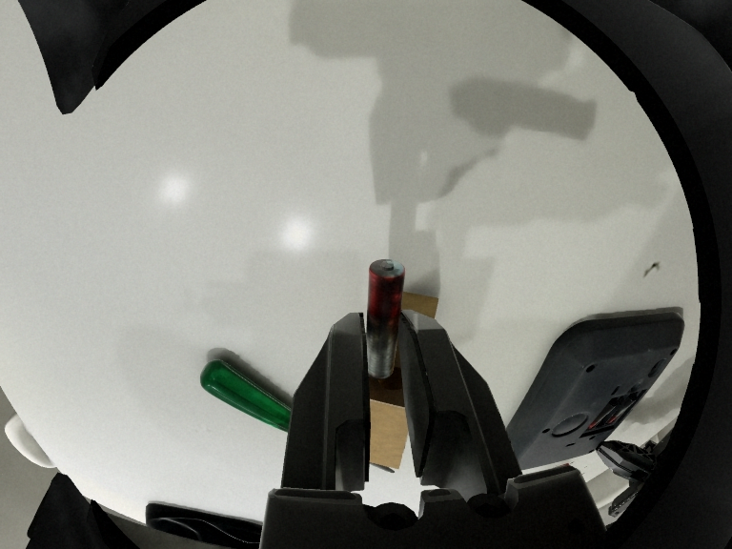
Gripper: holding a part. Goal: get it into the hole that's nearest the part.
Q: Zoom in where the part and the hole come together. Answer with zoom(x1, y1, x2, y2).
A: zoom(310, 280, 470, 440)
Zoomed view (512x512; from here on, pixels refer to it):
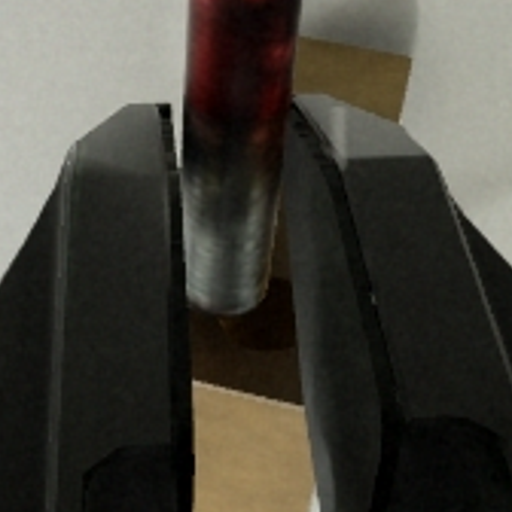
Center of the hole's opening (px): (266, 312)
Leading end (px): (221, 287)
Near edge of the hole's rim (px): (263, 351)
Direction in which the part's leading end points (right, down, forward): [-0.03, 0.84, 0.55]
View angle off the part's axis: 41°
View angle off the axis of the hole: 39°
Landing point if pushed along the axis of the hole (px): (220, 295)

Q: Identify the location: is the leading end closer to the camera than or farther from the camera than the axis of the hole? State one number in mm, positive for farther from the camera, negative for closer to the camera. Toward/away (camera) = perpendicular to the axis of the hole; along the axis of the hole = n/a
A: +2.0

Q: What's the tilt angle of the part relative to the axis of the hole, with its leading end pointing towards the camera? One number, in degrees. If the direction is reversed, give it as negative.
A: +1

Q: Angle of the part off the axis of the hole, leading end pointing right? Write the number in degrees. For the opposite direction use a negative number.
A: -1
